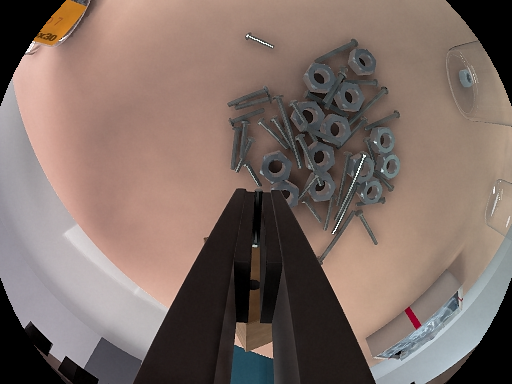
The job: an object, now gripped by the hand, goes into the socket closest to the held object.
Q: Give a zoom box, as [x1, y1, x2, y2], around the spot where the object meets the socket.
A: [170, 150, 350, 330]
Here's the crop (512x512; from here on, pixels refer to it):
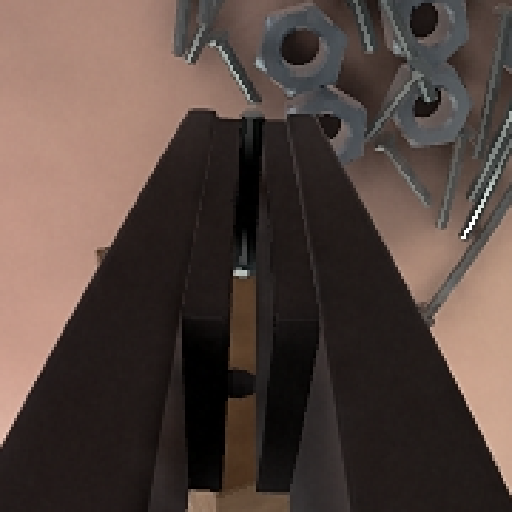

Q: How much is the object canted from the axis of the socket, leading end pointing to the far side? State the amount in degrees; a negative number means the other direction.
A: -1

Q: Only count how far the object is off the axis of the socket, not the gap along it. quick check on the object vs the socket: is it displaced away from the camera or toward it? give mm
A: away from the camera, 2 mm

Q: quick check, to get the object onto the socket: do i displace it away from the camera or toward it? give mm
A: toward the camera, 2 mm

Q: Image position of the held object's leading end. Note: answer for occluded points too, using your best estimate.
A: [244, 273]

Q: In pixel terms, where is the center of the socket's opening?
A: [236, 383]

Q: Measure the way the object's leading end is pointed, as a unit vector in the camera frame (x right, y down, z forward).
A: [-0.04, 0.96, 0.29]

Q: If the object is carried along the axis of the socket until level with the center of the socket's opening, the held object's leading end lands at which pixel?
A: [238, 374]

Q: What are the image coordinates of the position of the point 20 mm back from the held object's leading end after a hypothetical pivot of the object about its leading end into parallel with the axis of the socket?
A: [250, 147]

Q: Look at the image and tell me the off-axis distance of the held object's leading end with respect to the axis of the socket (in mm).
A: 2 mm

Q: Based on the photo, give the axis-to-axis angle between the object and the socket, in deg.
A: 1°
